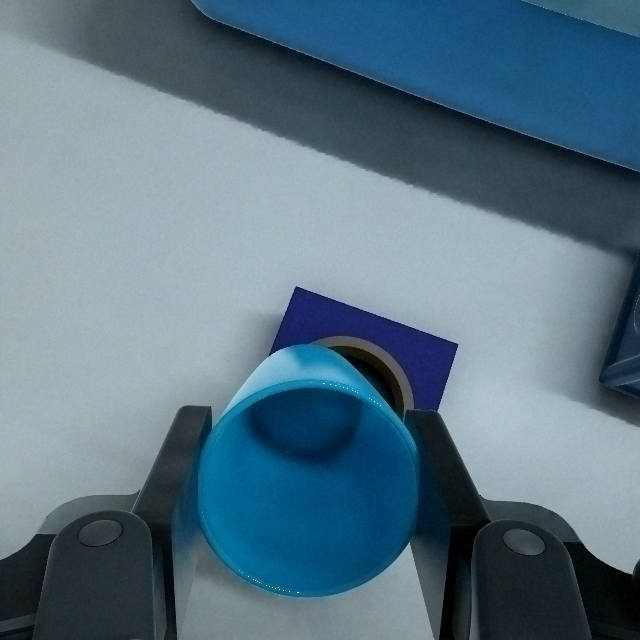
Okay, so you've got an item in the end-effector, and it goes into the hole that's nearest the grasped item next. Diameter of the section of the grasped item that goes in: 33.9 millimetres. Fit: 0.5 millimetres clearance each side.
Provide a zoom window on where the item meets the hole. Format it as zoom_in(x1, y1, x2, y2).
zoom_in(170, 150, 520, 500)
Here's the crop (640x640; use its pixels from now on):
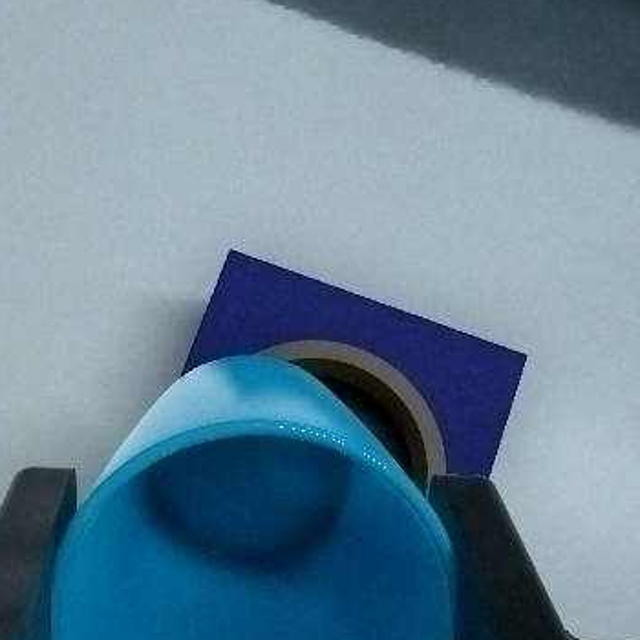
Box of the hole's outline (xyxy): [201, 358, 427, 585]
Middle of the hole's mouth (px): (315, 468)
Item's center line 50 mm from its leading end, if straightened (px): (249, 406)
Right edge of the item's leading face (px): (356, 460)

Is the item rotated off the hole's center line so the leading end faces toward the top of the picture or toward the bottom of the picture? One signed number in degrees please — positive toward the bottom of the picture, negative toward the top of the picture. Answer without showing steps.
-23

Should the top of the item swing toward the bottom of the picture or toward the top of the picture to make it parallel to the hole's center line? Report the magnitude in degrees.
Up, 23°
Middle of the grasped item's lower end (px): (247, 460)
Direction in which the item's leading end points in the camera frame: [-0.04, -0.16, 0.99]
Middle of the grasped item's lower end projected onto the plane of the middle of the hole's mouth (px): (247, 470)

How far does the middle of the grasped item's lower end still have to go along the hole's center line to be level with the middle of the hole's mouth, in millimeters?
Unclear when looking along the axis: roughly 6 to 24 mm. A side view would help.
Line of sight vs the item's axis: 17°
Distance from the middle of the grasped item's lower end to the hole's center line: 10 mm
